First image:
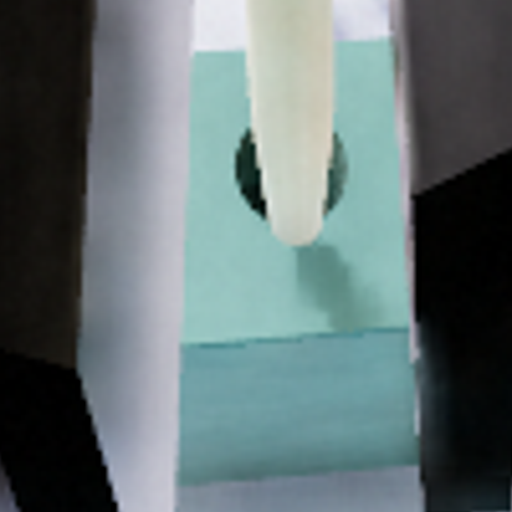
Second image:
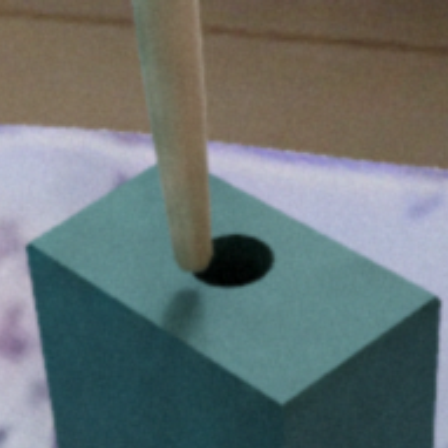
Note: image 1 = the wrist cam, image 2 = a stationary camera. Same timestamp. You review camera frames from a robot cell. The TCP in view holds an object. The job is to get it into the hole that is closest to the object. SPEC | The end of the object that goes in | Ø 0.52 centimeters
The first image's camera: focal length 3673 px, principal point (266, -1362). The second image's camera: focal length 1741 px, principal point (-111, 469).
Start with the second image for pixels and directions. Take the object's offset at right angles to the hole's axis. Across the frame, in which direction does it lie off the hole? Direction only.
left
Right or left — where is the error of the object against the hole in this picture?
Left
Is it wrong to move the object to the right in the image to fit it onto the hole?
No
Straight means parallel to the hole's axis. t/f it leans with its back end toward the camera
false
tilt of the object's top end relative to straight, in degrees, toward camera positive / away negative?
-6°
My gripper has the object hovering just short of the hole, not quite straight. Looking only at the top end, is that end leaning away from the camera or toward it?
Away from the camera.
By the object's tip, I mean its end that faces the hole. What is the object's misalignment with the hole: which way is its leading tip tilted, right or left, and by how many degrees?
Right, 2 degrees
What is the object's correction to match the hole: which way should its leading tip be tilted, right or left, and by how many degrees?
Left, 2 degrees
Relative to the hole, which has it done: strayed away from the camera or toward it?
toward
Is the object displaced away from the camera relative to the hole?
No
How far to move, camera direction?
2.7 mm away from the camera.
